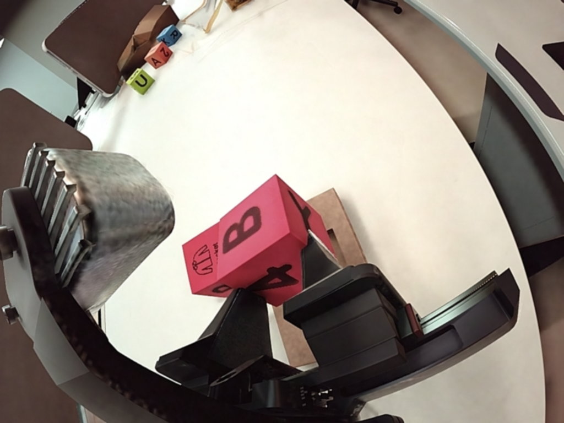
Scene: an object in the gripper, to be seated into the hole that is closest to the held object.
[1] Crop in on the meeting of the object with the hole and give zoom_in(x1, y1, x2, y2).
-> zoom_in(180, 170, 400, 390)
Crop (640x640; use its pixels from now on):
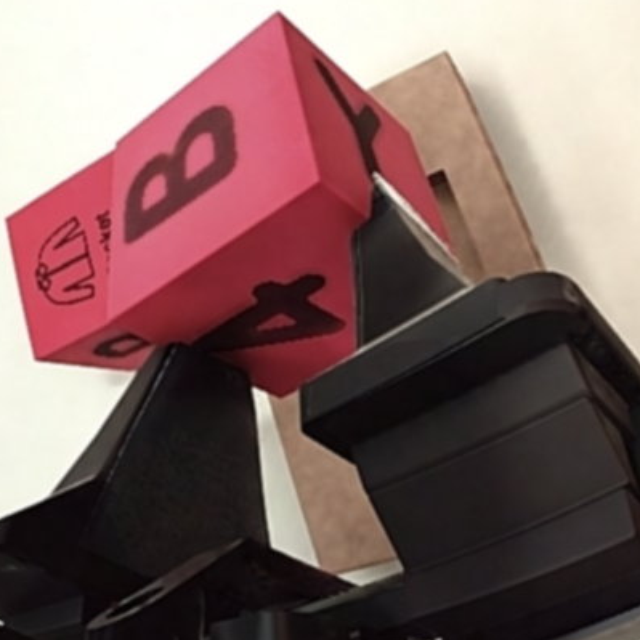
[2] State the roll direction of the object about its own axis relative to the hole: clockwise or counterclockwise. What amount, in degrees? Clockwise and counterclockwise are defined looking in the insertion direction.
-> Counterclockwise, 4°
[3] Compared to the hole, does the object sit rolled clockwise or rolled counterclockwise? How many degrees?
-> Counterclockwise, 4°
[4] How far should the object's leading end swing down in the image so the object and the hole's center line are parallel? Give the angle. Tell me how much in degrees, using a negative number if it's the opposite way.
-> -8
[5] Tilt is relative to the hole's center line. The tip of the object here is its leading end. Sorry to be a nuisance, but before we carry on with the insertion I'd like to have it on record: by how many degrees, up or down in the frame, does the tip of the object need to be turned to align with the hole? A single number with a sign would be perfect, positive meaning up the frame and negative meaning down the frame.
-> +8°
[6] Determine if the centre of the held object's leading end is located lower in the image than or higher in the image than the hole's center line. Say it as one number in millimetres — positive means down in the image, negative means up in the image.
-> -4.5
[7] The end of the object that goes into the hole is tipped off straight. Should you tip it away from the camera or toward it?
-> away
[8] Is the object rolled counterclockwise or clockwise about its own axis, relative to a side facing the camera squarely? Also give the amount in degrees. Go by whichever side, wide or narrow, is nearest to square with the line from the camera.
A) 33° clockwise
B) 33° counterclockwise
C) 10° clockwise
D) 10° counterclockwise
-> A
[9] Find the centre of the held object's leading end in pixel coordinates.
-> (349, 262)
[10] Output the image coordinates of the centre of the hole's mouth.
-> (386, 297)
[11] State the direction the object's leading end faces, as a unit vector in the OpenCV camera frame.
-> [0.64, 0.52, 0.57]
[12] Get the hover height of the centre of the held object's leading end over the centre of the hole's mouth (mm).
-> 35.4 mm
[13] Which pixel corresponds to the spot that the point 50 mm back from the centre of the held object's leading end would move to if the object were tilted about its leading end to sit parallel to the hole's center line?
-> (247, 217)
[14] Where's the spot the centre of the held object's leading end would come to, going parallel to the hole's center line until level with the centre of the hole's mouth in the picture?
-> (394, 282)
